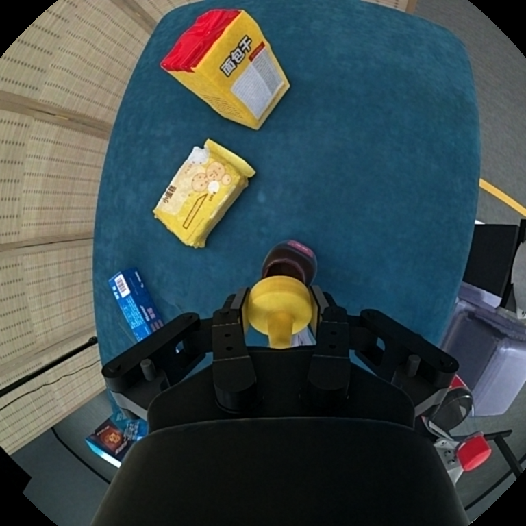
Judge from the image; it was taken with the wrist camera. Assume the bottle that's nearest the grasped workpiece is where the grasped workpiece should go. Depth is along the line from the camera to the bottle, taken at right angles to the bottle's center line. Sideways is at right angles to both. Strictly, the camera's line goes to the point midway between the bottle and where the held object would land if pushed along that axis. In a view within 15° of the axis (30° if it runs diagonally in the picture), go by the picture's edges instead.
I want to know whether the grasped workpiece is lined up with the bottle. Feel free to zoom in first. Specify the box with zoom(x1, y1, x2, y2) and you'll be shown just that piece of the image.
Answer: zoom(240, 230, 370, 360)
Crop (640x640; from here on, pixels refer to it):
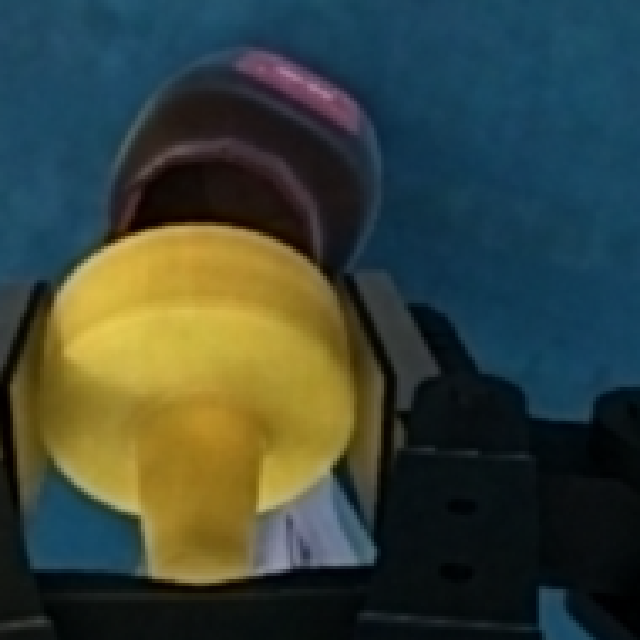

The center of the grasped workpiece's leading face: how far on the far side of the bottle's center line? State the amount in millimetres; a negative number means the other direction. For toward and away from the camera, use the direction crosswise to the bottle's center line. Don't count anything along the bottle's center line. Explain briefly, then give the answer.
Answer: Leading end at (195, 342), bottle at (210, 256)
Gap along the axis ≈ 31.4 mm
Pushed straight on, it lands at (222, 284)
Its miss has a component of 20.0 px away from the camera
Scale that way ≈ 5.88 px/mm
Offset = 20.0 / 5.88 = 3.4 mm
So: 3.4

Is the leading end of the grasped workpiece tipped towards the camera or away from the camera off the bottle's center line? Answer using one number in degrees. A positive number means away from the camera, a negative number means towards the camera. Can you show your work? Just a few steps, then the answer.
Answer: Leading end at (195, 342)
30 mm back along its center line: (199, 512)
If it were straight, that would be at (158, 423)
The difference has a component of 73.8 px away from the camera
At about 7.79 px/mm, that's 73.8 / 7.79 = 9.5 mm
Its rear end leans asin(9.5 / 30) = 18° that way, so its leading end points towards the camera
So: -18

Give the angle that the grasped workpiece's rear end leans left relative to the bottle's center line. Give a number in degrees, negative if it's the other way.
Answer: -18

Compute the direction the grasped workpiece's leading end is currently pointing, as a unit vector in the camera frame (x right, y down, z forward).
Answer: [0.04, -0.55, 0.84]

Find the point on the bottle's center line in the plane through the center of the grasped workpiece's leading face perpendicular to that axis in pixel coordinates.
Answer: (181, 309)
